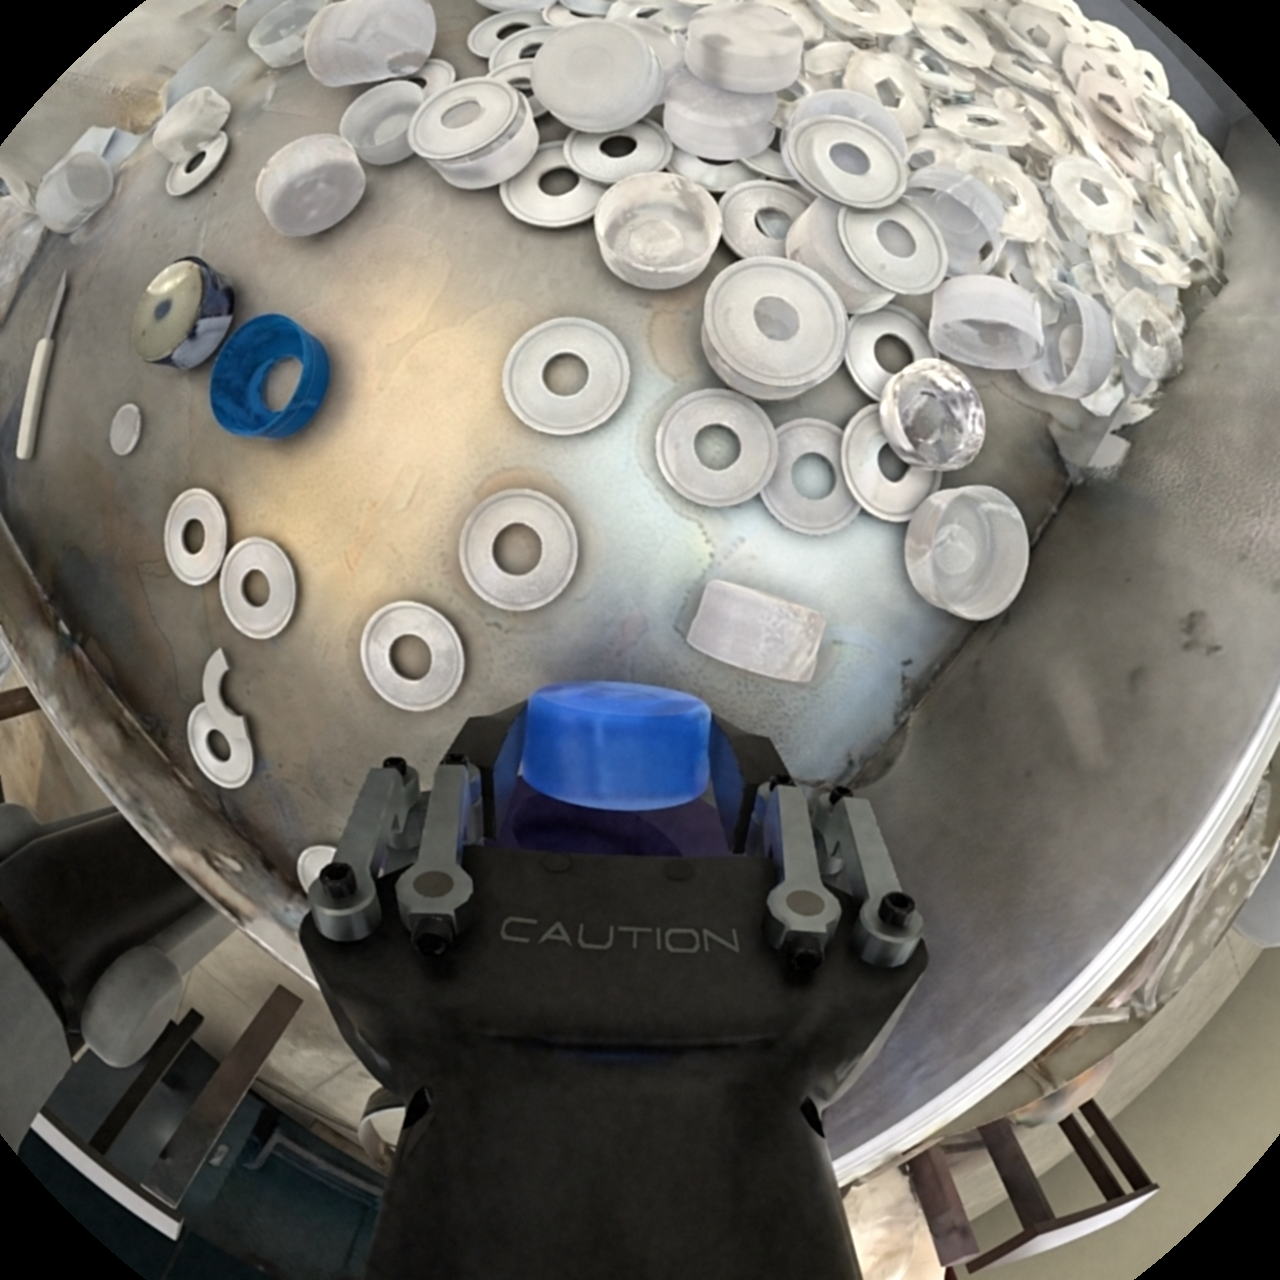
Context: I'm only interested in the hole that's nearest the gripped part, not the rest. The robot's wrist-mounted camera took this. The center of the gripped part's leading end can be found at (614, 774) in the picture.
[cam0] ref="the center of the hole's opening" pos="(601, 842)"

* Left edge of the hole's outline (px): (516, 806)
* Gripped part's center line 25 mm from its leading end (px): (620, 696)
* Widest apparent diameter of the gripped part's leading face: 186 px
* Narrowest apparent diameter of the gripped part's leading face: 62 px
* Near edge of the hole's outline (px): (581, 892)
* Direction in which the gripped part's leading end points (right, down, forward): [-0.08, 0.99, 0.09]
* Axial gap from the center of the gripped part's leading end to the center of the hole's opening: 23.6 mm
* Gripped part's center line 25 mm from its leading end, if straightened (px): (642, 703)
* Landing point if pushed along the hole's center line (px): (590, 834)

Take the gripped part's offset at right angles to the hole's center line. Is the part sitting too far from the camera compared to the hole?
Yes

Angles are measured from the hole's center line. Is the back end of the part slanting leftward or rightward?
It slants leftward.

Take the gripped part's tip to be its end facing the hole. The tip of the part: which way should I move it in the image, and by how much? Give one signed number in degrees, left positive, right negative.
16.5°

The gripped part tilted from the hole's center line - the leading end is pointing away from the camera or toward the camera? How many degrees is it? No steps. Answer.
Toward, 3.2°

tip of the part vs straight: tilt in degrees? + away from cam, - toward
-3.2°
